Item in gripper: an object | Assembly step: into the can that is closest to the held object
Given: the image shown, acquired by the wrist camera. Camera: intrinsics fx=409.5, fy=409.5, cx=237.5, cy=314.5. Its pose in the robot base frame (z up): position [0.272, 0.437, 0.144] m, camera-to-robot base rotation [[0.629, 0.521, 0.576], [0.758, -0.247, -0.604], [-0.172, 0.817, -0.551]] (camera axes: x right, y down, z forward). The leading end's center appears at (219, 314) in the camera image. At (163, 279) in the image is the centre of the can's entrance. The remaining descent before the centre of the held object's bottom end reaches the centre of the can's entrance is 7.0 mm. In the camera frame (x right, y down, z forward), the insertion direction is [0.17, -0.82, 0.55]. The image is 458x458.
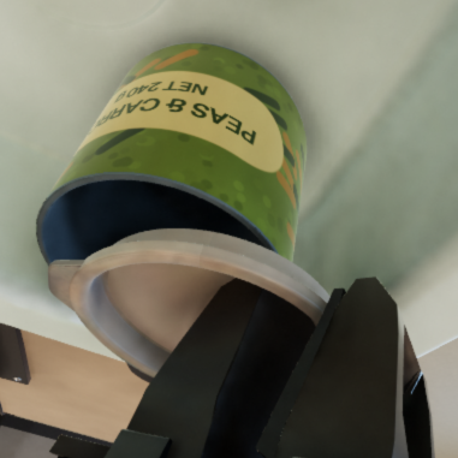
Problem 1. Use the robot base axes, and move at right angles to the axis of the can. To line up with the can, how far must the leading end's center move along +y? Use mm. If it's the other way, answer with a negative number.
-11.1

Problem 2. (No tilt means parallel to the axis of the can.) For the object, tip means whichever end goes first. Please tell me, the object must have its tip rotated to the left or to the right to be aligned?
To the left.

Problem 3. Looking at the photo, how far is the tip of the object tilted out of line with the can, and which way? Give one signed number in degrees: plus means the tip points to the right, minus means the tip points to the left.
3°

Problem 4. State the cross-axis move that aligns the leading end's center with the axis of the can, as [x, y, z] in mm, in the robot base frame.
[-11.3, -11.1, 0.0]

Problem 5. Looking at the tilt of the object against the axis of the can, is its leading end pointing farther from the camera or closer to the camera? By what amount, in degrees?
2 deg closer

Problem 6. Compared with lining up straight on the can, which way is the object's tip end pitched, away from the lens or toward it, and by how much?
Toward the lens, 2°

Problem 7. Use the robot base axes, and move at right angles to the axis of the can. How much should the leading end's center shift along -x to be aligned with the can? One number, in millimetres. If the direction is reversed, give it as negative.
+11.3

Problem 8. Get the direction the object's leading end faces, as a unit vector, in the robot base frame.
[0.02, 0.06, -1.00]

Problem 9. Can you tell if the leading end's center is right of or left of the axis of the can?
Right

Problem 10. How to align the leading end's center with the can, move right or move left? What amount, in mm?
15.6 mm left
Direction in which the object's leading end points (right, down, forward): [0.23, -0.82, 0.53]
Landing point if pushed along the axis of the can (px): (224, 292)
